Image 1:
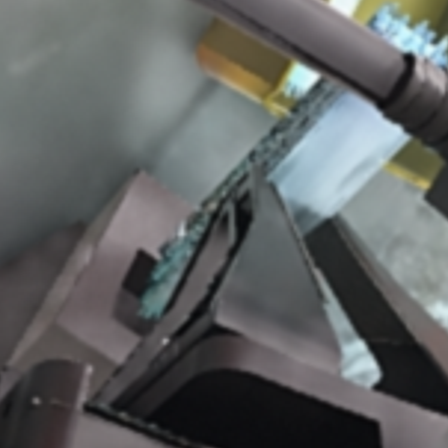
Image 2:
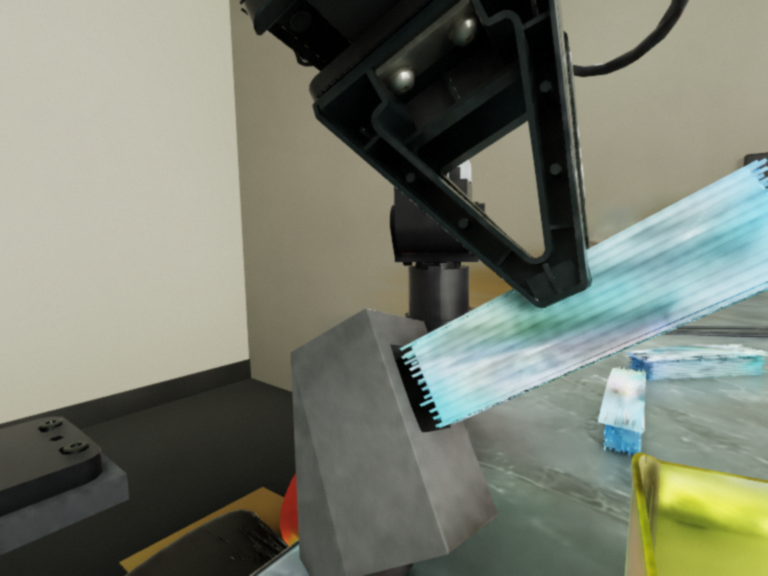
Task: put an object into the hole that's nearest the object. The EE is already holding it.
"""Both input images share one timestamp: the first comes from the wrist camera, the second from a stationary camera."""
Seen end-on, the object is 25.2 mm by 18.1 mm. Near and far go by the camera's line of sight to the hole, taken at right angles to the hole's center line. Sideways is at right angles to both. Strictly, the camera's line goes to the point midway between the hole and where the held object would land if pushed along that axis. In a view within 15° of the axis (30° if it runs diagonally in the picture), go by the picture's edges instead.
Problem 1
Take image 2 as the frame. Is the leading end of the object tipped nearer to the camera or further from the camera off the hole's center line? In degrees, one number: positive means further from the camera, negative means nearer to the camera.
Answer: -1
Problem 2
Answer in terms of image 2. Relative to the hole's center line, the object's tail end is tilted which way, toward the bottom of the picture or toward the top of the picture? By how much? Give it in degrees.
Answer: up, 1 degree
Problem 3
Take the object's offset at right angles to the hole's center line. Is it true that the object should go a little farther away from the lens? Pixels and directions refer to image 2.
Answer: Yes
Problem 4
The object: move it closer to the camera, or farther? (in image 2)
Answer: Farther
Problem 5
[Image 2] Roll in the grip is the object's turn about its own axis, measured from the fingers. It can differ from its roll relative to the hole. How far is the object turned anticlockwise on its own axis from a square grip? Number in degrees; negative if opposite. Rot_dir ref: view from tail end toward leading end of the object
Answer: -8
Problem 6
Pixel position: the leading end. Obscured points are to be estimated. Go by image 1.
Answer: (172,297)
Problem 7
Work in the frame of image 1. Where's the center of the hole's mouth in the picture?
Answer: (156,301)
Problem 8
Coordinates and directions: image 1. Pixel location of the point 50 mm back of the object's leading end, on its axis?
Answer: (282,186)
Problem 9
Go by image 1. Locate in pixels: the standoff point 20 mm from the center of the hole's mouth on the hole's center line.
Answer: (197,261)
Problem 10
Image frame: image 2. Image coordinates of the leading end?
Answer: (426,387)
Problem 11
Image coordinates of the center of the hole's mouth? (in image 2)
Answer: (421,386)
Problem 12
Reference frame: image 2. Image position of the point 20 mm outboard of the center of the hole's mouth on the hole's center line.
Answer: (475,361)
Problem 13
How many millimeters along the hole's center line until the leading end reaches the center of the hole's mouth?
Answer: 3.0 mm
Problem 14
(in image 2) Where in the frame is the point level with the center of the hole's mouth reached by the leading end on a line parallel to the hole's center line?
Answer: (418,391)
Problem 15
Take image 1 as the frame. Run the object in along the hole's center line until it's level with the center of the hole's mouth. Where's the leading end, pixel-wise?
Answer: (166,303)
